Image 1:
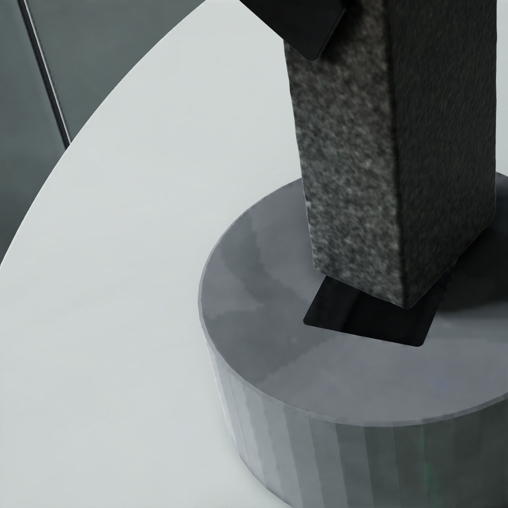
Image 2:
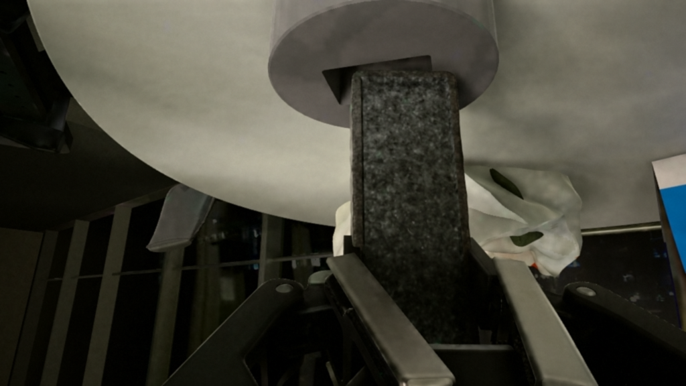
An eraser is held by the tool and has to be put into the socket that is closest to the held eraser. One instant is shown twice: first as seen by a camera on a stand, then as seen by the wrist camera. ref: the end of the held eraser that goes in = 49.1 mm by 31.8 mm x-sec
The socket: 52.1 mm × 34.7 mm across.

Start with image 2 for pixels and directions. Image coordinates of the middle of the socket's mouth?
(380, 82)
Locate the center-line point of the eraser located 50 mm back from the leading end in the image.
(403, 181)
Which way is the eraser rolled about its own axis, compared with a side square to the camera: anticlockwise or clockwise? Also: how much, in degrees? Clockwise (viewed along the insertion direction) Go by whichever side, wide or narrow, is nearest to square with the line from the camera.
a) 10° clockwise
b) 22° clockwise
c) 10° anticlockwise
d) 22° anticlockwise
a
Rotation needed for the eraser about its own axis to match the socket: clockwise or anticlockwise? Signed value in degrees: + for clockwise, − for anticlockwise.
-16
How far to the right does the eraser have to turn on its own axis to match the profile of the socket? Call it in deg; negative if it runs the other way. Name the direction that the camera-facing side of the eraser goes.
-16
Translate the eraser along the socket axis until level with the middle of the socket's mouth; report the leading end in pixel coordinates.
(398, 83)
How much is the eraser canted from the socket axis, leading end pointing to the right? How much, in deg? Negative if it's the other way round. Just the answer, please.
-1
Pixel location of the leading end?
(398, 87)
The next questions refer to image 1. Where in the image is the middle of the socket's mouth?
(389, 272)
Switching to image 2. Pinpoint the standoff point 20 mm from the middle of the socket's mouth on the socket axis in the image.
(380, 118)
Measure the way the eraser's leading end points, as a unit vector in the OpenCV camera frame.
[0.00, -0.96, 0.28]
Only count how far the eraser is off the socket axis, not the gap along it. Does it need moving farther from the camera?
No.
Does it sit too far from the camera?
Yes.
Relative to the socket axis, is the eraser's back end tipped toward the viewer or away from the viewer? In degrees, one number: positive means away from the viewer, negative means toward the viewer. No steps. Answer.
0
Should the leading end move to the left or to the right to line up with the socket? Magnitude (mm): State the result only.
Left, 9.3 mm
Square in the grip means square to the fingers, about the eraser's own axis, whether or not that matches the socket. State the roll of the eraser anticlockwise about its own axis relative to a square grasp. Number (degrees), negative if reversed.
0
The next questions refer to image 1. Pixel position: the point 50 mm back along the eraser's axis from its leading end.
(397, 102)
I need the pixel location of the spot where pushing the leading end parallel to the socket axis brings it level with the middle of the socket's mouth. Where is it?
(406, 253)
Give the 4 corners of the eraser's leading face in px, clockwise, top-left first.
(316, 274), (403, 189), (494, 221), (409, 314)
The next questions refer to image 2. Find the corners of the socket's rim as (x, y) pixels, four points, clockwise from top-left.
(320, 70), (431, 54), (434, 94), (339, 105)
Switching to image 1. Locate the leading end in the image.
(406, 248)
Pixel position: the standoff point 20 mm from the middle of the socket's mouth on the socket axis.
(384, 219)
